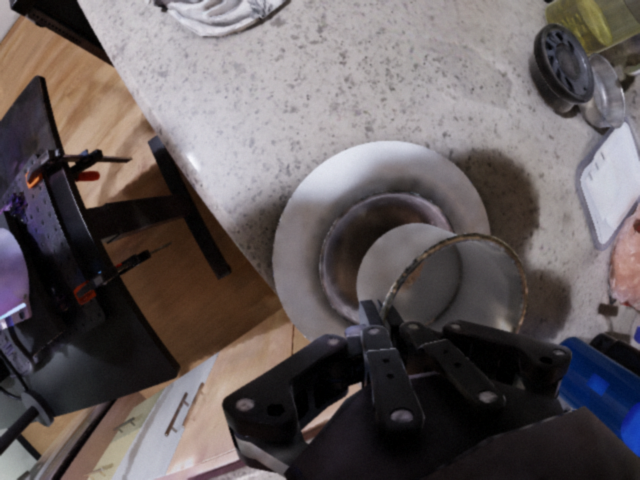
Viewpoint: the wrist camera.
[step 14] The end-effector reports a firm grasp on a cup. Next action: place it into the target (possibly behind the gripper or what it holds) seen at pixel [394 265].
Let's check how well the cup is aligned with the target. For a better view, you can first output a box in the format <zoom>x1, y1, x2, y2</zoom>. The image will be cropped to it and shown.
<zoom>240, 160, 500, 420</zoom>
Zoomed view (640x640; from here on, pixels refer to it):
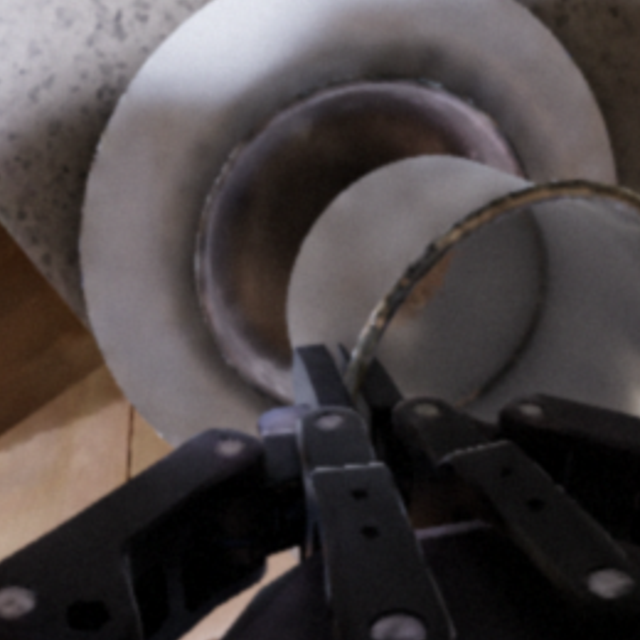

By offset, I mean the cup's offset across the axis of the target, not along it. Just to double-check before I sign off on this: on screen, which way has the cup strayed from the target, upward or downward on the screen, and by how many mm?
Downward, 4 mm

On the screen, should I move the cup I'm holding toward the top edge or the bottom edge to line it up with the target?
top

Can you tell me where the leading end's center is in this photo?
(424, 296)

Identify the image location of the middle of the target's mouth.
(380, 260)

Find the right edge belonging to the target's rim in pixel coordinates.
(533, 254)

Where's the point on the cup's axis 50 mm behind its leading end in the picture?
(492, 355)

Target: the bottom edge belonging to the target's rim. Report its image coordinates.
(367, 418)

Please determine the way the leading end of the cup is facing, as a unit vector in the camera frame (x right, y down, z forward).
[-0.07, -0.18, 0.98]

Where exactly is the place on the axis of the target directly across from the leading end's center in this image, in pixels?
(409, 286)

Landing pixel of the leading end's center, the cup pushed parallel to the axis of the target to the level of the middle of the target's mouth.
(393, 269)
